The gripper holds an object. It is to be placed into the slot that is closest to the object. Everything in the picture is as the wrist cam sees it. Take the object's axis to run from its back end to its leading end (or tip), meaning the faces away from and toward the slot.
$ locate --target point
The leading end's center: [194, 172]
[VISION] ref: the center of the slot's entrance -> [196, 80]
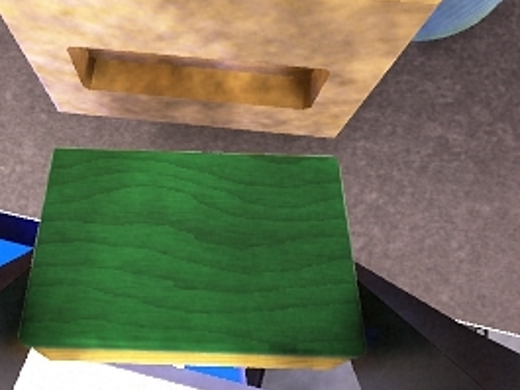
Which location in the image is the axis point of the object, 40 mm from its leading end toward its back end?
[191, 329]

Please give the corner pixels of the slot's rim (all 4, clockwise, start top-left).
[64, 45], [332, 69], [309, 110], [84, 89]

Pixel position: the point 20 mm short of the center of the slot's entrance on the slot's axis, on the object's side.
[189, 143]

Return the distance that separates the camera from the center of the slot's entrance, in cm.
15.7 cm

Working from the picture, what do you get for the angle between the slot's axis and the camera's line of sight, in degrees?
64°

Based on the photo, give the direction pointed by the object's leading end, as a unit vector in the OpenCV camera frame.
[0.03, -0.84, 0.54]

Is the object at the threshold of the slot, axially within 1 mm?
No

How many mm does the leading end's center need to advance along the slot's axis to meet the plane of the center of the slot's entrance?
29.6 mm

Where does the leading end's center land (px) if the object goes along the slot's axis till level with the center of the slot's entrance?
[204, 74]

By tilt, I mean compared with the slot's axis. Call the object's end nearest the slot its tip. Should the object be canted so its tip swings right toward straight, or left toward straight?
Right

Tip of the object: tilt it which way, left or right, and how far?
4° to the right

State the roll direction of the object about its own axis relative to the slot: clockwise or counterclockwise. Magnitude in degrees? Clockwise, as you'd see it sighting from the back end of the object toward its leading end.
0°

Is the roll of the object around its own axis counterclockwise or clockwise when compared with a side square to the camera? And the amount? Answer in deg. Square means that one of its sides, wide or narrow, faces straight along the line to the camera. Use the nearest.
Clockwise, 1°

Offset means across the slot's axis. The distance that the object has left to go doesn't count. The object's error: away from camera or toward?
Toward the camera.

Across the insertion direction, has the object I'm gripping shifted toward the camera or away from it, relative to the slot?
It has shifted toward the camera.

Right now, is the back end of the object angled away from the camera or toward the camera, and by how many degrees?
Toward the camera, 10 degrees

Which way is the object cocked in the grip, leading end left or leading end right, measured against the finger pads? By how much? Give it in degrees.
0°
